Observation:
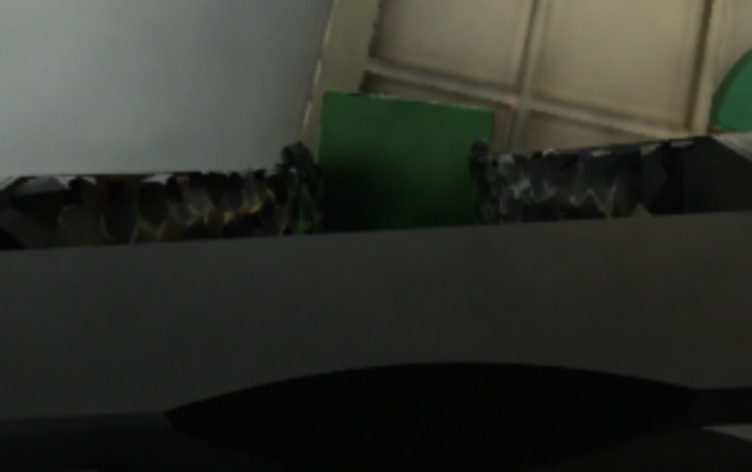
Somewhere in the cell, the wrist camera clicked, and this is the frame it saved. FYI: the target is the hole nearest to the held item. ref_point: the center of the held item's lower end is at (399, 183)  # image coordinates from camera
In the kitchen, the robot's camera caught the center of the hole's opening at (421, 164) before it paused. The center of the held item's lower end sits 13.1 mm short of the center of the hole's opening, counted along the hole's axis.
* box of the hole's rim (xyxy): [325, 68, 515, 267]
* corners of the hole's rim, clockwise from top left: (362, 68), (515, 104), (483, 267), (325, 225)
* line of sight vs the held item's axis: 9 deg
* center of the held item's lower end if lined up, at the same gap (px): (422, 175)
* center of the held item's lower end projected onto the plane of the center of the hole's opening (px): (400, 172)
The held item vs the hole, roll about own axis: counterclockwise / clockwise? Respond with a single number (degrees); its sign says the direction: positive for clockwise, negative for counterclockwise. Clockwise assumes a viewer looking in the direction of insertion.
-6
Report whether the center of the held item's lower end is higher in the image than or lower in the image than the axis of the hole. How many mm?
1.3 mm lower
